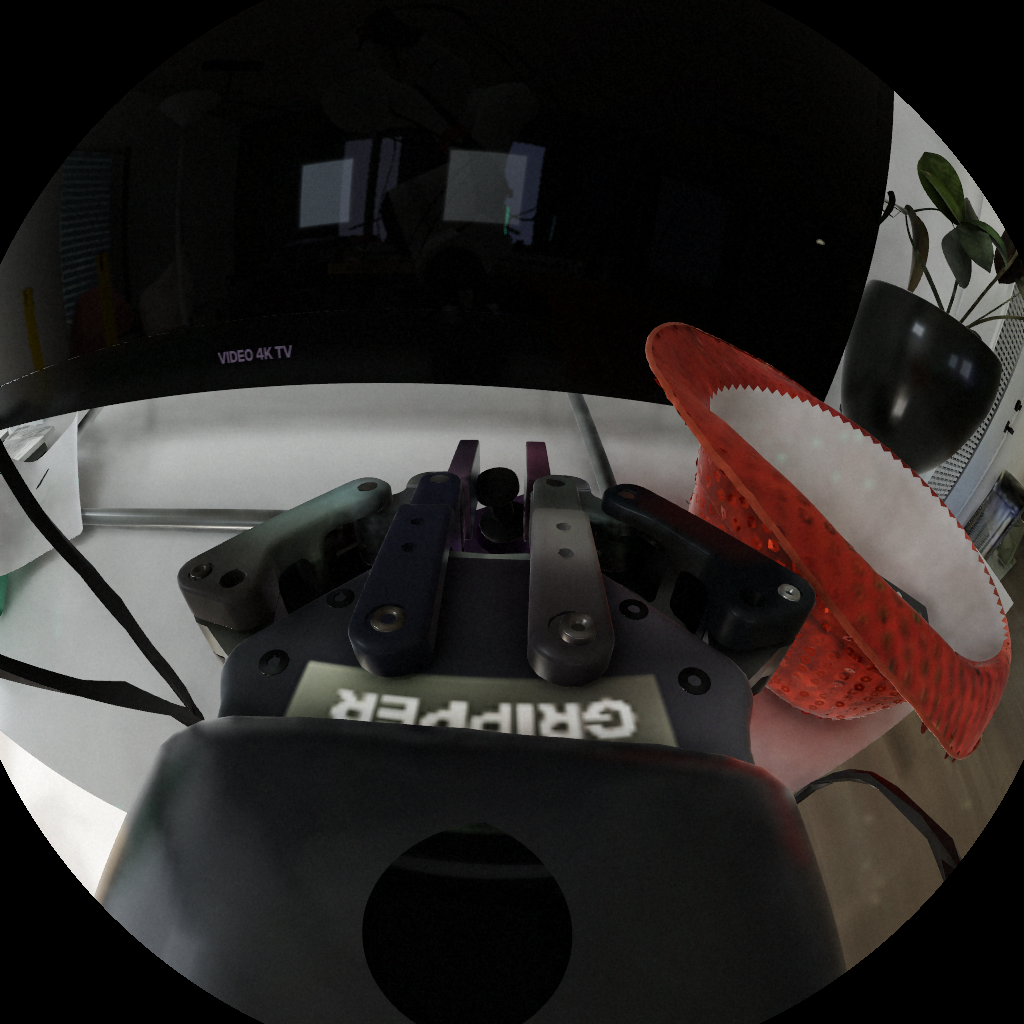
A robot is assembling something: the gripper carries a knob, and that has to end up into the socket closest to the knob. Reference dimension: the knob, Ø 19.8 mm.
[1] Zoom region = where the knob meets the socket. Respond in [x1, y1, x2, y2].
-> [440, 440, 580, 580]
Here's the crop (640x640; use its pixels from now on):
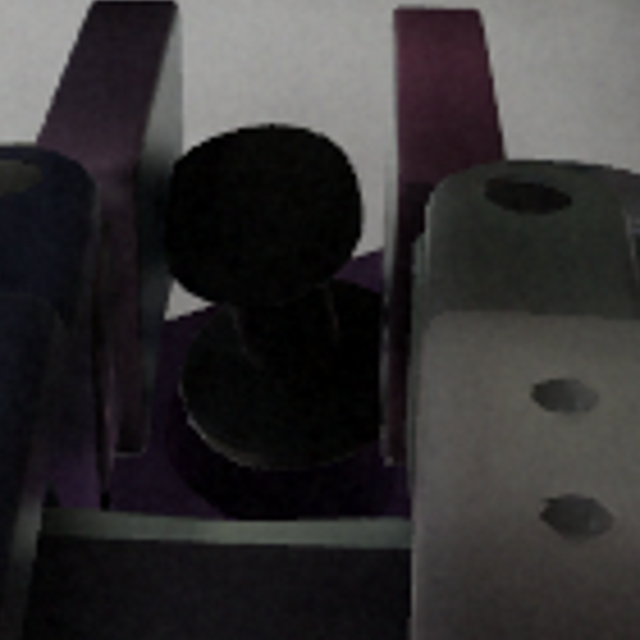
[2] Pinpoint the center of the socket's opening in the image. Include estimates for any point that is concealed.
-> (292, 435)
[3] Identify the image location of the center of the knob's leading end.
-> (302, 383)
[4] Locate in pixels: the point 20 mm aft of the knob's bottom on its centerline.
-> (256, 207)
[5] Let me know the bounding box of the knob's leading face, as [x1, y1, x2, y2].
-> [187, 299, 419, 475]
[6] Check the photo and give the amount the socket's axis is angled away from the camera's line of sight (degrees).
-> 45 deg
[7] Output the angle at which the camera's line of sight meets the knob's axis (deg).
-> 44 deg
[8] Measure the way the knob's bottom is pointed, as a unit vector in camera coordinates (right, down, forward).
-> [0.17, 0.69, 0.70]
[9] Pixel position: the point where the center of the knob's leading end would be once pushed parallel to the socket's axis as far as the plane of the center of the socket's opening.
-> (296, 421)
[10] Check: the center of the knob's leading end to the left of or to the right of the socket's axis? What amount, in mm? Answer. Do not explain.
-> 0 mm
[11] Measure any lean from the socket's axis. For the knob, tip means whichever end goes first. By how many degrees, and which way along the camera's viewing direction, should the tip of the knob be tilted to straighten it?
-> 6° toward the camera
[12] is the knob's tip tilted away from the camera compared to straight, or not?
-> yes
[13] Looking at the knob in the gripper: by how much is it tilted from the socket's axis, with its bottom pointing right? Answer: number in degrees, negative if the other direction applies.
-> +16
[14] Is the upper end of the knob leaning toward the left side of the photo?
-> Yes
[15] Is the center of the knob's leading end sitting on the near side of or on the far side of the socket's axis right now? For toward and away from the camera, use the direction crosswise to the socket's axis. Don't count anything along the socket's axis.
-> Far side
